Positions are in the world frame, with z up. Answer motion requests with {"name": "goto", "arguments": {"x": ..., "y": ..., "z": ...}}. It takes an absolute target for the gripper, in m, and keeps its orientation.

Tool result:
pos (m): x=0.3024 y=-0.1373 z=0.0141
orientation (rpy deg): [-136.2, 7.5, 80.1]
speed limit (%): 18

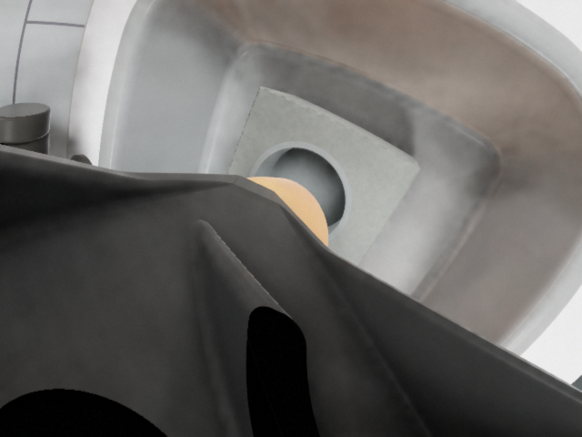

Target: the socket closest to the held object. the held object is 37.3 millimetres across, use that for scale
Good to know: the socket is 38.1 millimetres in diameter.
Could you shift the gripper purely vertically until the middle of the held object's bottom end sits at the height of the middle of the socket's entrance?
{"name": "goto", "arguments": {"x": 0.3024, "y": -0.1373, "z": -0.0034}}
